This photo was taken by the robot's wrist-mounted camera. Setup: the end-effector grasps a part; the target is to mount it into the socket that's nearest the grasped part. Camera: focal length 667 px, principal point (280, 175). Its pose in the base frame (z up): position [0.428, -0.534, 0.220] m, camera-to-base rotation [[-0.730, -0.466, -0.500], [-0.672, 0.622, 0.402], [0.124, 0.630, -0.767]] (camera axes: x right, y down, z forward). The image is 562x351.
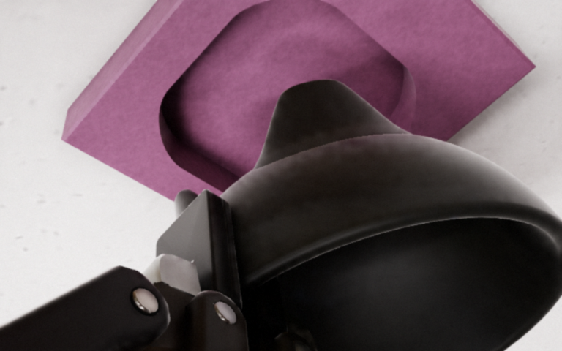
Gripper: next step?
Swing the part's back end 6° left and 12° towards the camera, pivoting on its leading end. Shift the part 1 mm left and 5 mm towards the camera. Then slide it straight in.
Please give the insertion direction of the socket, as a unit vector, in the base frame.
[0.00, 0.00, -1.00]
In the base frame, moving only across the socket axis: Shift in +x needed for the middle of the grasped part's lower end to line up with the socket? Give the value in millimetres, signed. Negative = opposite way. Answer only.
5
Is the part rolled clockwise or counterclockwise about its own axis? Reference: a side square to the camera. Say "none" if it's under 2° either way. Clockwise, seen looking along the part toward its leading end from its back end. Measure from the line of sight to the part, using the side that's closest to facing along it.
Counterclockwise
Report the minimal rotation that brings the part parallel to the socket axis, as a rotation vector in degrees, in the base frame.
[2, 14, 0]
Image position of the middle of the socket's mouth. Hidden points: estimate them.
(289, 119)
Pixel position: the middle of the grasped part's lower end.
(306, 179)
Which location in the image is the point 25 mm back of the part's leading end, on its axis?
(329, 238)
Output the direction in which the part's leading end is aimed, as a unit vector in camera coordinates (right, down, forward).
[-0.27, -0.74, 0.61]
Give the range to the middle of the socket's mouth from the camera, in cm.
24.5 cm
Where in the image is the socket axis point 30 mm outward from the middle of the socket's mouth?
(301, 170)
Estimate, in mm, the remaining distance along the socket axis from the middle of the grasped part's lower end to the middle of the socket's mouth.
29 mm
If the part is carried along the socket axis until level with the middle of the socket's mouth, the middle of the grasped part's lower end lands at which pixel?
(294, 130)
